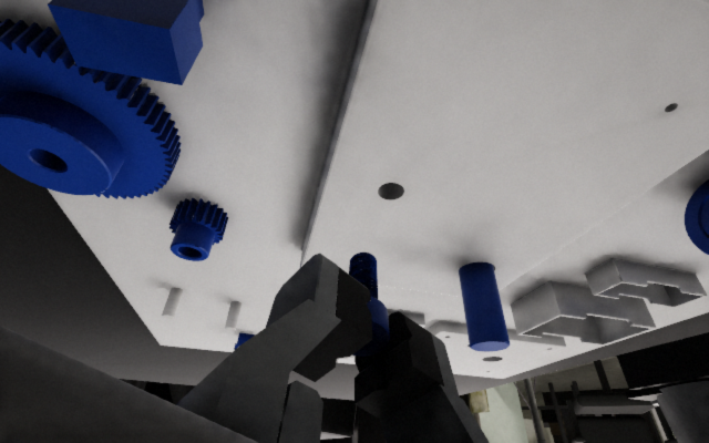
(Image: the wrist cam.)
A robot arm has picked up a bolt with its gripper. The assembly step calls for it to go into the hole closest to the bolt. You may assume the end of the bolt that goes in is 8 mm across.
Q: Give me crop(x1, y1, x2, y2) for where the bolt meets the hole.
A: crop(280, 130, 490, 340)
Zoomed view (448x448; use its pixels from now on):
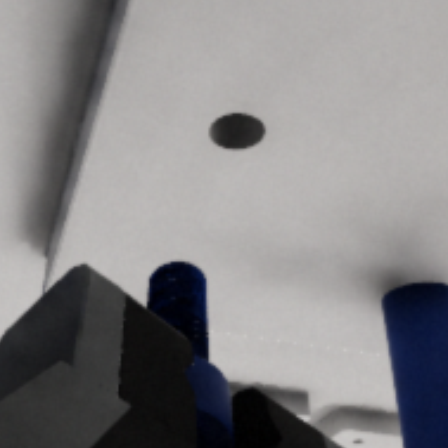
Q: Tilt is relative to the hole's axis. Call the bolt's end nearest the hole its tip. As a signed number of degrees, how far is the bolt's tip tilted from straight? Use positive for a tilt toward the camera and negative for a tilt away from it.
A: -23°
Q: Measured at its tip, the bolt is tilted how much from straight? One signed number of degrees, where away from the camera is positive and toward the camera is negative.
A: +23°
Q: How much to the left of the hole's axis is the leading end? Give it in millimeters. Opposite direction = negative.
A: 9.0
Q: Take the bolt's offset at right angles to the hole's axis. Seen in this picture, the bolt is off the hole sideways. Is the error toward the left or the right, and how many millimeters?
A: Toward the left, 9.0 mm
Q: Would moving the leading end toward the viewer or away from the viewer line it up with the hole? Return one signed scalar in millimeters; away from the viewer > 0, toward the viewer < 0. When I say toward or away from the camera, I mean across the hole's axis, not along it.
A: 2.0
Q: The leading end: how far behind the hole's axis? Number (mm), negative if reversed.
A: -2.0
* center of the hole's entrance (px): [236, 132]
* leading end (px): [177, 283]
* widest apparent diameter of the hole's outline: 56 px
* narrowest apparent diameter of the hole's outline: 35 px
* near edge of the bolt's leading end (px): [176, 259]
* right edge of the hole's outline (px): [264, 132]
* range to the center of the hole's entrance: 12.3 cm
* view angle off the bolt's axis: 38°
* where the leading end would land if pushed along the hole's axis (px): [181, 125]
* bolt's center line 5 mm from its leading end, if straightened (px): [176, 315]
